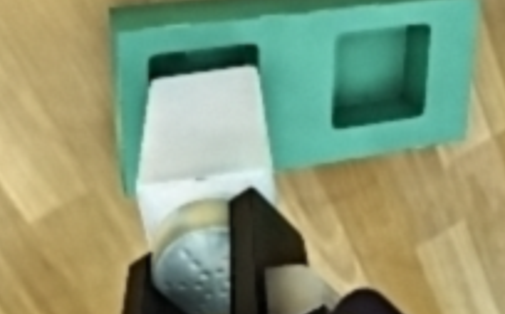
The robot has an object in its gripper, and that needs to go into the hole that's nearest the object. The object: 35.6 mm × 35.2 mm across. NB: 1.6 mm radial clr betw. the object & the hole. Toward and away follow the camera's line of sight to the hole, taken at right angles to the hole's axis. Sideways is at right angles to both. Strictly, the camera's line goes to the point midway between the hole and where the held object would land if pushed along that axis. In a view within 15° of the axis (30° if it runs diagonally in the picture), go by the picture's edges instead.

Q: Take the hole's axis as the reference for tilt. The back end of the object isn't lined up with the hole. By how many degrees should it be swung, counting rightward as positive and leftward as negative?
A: +16°
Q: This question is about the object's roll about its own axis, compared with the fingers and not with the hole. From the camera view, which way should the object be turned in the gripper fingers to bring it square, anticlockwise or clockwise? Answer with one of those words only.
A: anticlockwise
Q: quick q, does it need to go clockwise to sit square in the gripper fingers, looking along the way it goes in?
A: no
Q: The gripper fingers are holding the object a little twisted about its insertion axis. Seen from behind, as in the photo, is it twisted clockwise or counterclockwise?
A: Clockwise
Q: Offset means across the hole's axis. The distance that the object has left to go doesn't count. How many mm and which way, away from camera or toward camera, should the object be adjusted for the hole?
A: 1.9 mm toward the camera.
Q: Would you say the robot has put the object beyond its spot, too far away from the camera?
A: Yes
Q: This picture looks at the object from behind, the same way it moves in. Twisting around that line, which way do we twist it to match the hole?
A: Clockwise.
